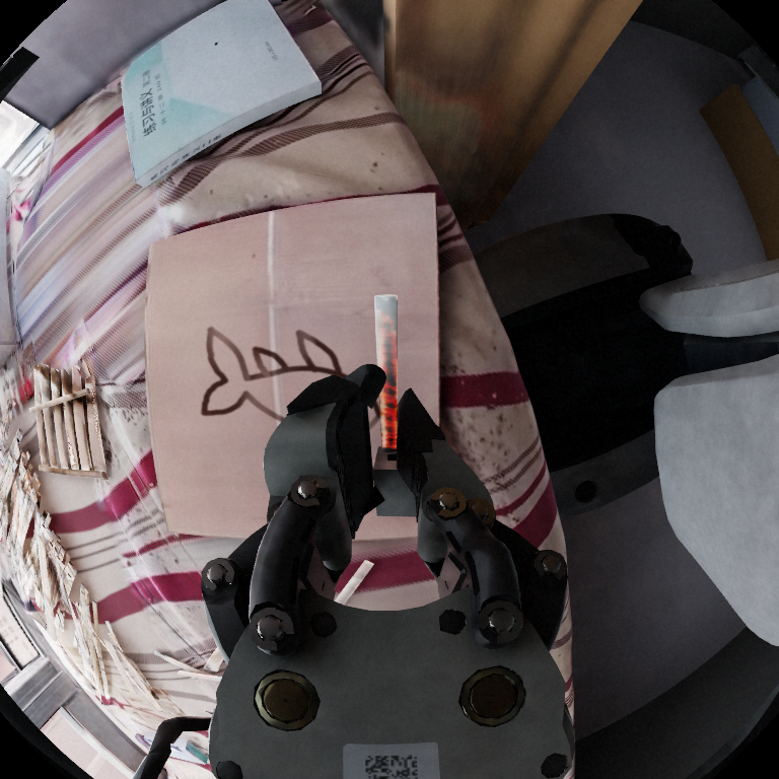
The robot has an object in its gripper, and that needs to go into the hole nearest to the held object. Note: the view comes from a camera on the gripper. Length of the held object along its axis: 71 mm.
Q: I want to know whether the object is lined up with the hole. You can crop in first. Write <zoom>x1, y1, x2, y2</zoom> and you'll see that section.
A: <zoom>330, 390, 450, 510</zoom>
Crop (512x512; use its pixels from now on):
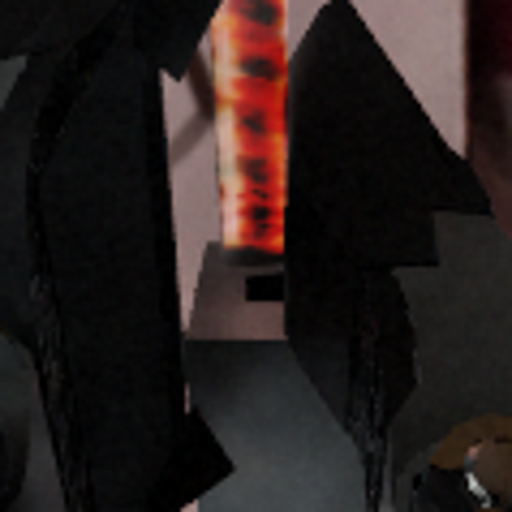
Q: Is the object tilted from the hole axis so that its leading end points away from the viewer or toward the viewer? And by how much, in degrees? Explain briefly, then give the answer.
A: If it were straight, the object would be seen about 57° from end-on
It's seen about 37° from end-on
Its rear end leans 57 - 37 = 20° toward the viewer, so its leading end points away from the viewer
Answer: Away, 20°
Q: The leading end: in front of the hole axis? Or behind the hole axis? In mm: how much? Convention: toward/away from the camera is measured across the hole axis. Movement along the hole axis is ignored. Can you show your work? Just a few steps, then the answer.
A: Leading end at (254, 262), hole at (291, 286)
Gap along the axis ≈ 1.5 mm
Pushed straight in, it lands at (255, 275)
Its miss has a component of 13.2 px away from the viewer
Scale that way ≈ 5.54 px/mm
Offset = 13.2 / 5.54 = 2.4 mm
Answer: Behind, 2.4 mm
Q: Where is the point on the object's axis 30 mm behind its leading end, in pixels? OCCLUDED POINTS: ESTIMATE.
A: (248, 46)
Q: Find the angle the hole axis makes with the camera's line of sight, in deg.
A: 56°
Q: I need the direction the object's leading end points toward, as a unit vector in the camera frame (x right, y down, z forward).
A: [0.02, 0.74, 0.68]
